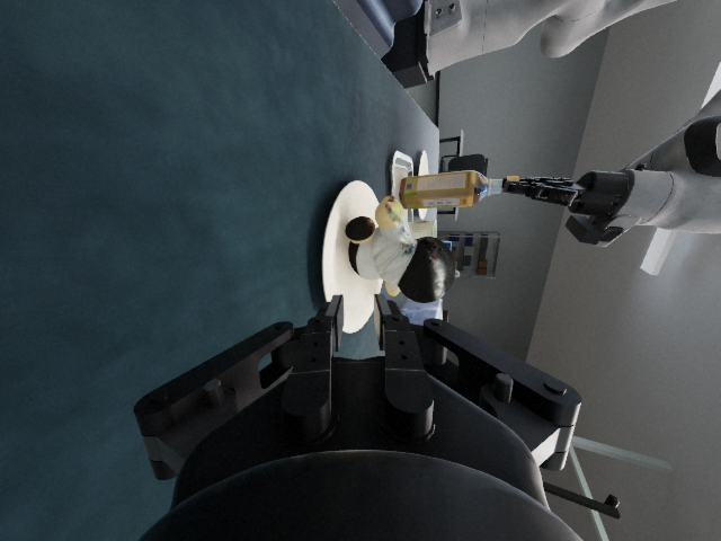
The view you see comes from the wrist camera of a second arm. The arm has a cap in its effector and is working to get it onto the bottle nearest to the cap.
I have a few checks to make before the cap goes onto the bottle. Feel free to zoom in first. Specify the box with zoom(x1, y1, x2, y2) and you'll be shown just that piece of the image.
zoom(450, 110, 570, 230)
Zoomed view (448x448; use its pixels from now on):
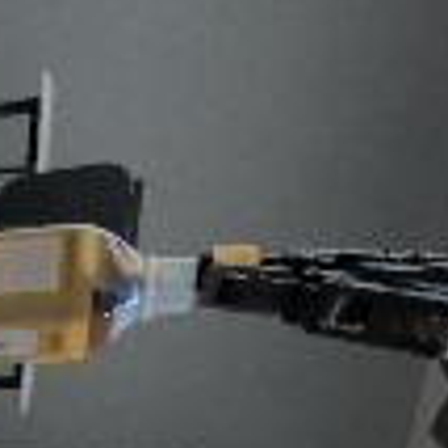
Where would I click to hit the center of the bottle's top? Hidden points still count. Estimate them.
(191, 284)
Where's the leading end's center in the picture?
(206, 279)
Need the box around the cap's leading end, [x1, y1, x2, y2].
[198, 247, 214, 310]
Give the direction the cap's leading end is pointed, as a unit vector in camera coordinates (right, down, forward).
[-0.91, -0.16, 0.37]
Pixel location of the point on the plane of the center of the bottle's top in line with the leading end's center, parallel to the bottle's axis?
(189, 280)
